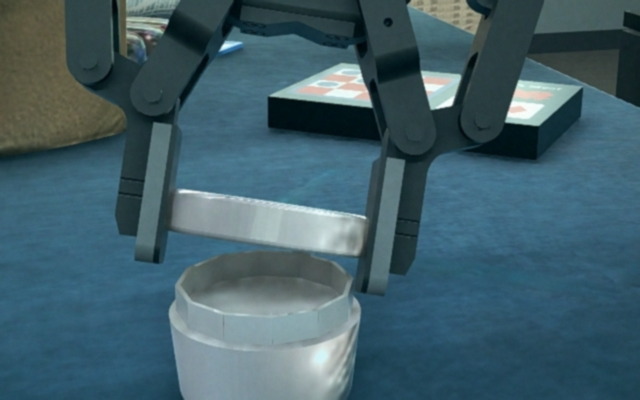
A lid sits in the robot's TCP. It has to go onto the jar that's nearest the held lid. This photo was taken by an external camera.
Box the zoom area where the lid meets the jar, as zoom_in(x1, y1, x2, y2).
zoom_in(80, 50, 430, 400)
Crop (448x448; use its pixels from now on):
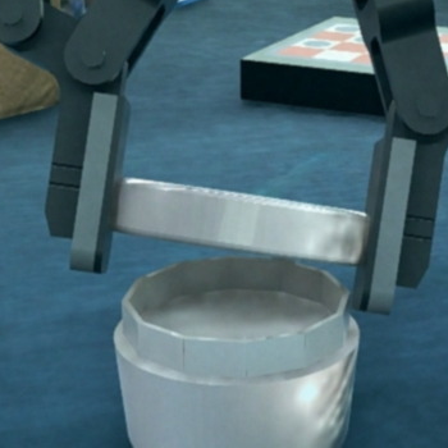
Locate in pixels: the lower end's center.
(235, 248)
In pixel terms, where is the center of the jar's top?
(236, 295)
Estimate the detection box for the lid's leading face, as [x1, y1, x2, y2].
[107, 229, 364, 267]
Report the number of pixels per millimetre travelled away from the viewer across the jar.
1.7
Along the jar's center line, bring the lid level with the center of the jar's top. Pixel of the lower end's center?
(236, 296)
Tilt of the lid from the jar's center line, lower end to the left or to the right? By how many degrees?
9° left
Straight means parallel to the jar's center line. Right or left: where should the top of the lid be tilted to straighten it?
left
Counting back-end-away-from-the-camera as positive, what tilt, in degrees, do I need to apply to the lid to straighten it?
-19 degrees
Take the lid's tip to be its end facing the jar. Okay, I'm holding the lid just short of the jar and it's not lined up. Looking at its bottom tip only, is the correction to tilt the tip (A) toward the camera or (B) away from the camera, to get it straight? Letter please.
B
